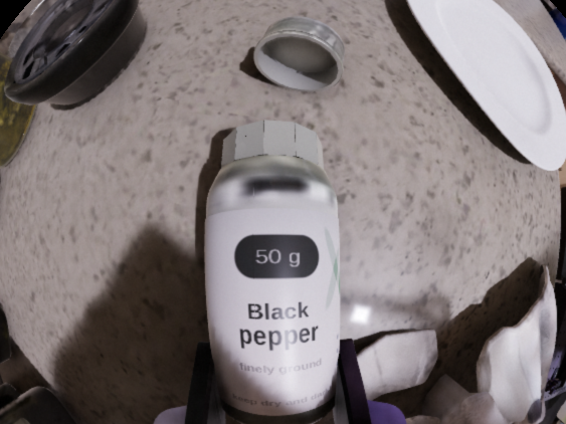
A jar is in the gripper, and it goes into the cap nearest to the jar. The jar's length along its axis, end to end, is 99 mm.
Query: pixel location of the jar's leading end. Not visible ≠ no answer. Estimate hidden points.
(272, 147)
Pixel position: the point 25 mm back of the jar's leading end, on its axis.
(272, 211)
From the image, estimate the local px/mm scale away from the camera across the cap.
1.3
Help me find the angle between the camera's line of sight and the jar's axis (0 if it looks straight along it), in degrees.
61
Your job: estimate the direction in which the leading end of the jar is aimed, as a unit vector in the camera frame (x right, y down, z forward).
[-0.02, -0.99, 0.13]
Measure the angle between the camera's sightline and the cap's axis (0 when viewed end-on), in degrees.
48
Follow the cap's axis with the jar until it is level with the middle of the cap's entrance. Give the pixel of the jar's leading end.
(299, 59)
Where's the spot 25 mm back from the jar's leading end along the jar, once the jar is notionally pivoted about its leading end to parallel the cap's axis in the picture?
(255, 211)
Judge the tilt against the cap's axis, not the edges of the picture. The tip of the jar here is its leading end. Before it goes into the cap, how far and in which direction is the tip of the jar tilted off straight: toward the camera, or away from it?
7° away from the camera
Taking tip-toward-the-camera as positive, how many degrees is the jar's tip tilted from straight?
-7 degrees
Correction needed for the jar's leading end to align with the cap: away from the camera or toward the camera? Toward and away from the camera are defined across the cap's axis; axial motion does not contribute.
Away
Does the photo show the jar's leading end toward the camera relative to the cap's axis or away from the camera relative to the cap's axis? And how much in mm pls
4.5 mm toward
